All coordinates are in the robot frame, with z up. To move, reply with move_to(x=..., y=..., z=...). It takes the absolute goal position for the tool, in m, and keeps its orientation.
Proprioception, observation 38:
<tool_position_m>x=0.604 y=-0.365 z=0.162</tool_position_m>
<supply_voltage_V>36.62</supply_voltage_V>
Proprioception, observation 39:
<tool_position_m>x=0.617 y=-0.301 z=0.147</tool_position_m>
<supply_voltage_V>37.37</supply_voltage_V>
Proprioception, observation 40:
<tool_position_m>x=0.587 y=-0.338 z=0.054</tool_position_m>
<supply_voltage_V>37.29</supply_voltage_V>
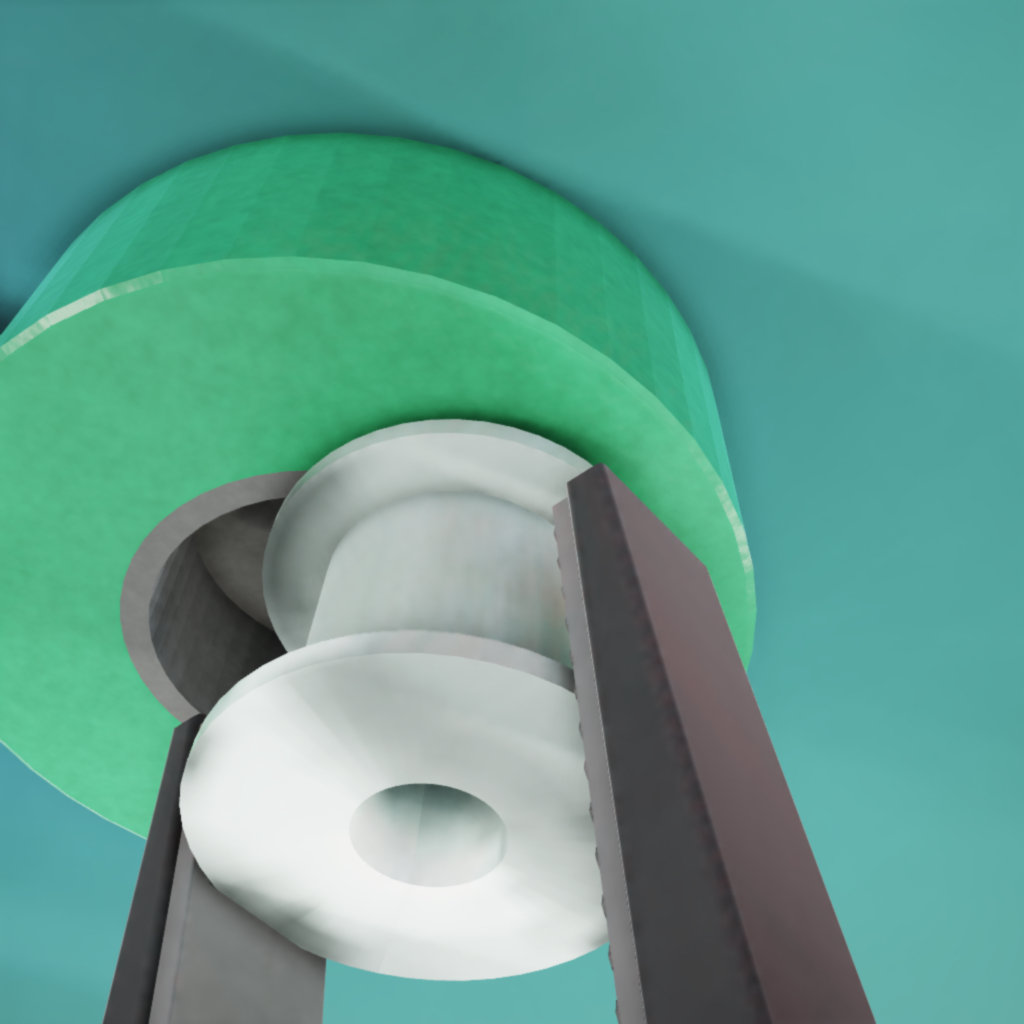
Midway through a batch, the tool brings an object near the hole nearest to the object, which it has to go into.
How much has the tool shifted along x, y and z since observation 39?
x=-0.030 y=-0.037 z=-0.093
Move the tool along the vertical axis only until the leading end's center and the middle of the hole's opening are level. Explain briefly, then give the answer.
Now at x=0.587 y=-0.338 z=0.054
Move by x=0.000 y=0.000 z=-0.003
x: 0.587 + 0.000 = 0.587
y: -0.338 + 0.000 = -0.338
z: 0.054 - 0.003 = 0.051
=> move_to(x=0.587, y=-0.338, z=0.051)
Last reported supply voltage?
37.29 V
